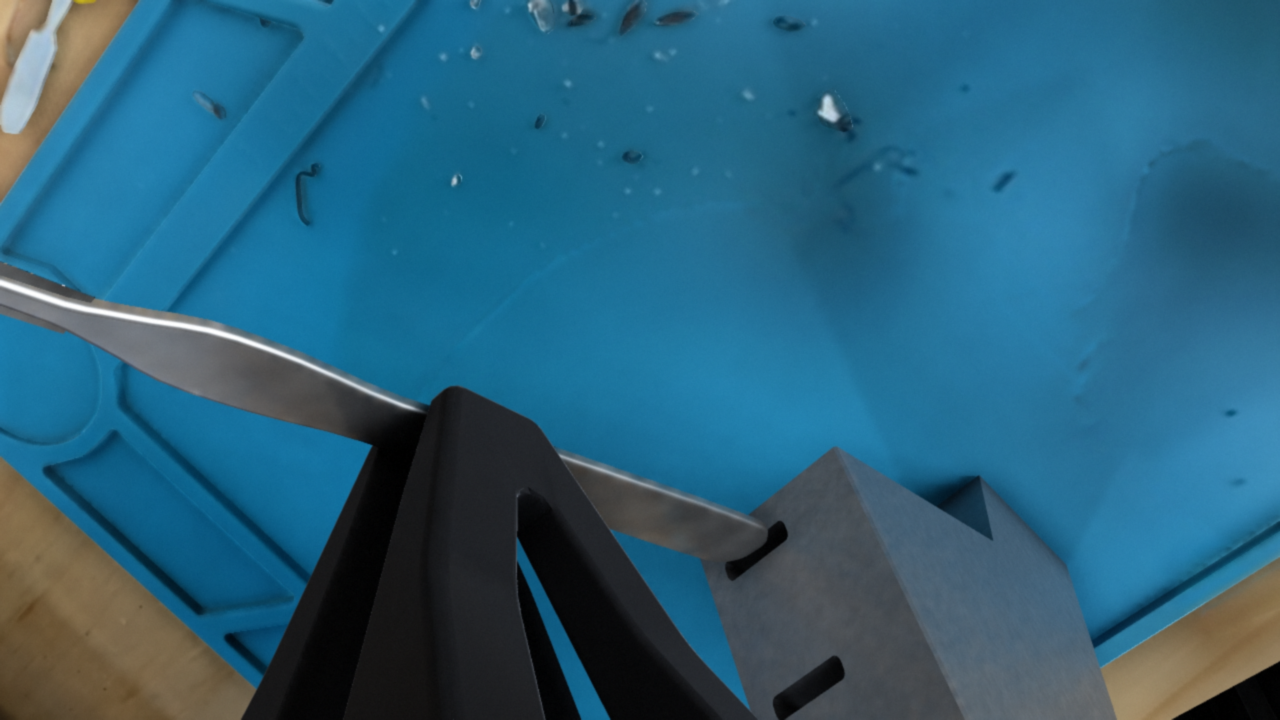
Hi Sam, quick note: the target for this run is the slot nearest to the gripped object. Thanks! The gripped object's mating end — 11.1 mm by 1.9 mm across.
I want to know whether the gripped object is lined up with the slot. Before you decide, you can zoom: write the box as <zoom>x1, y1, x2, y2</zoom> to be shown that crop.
<zoom>590, 390, 920, 720</zoom>
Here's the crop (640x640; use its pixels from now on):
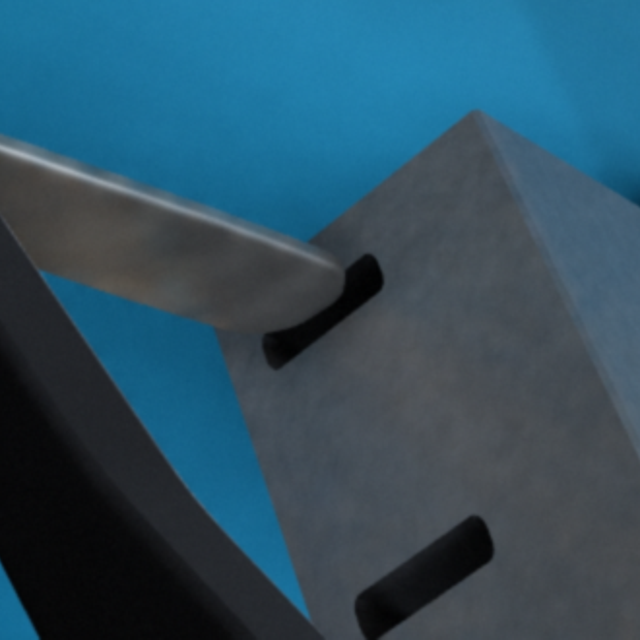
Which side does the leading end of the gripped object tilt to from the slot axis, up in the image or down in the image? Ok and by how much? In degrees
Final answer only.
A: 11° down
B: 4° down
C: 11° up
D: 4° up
D
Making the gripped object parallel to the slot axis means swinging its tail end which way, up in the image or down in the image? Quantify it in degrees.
Up, 4°
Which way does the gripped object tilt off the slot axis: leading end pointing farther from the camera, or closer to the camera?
Farther
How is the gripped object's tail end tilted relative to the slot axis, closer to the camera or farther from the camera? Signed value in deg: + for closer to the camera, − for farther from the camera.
9
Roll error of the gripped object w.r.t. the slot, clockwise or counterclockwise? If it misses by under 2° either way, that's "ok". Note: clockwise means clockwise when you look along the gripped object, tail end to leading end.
Clockwise
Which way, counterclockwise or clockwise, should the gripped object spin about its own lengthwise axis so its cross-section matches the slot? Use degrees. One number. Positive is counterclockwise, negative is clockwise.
3
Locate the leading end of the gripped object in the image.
[318, 305]
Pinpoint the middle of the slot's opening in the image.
[321, 312]
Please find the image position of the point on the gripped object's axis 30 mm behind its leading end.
[94, 228]
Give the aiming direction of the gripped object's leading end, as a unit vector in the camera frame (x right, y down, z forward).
[0.62, 0.31, 0.72]
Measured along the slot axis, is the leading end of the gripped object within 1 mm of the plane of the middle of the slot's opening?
Yes
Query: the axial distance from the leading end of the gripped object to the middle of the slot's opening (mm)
0.6 mm
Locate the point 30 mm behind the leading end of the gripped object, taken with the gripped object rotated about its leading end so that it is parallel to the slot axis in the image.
[64, 183]
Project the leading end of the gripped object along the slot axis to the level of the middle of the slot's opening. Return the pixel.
[323, 307]
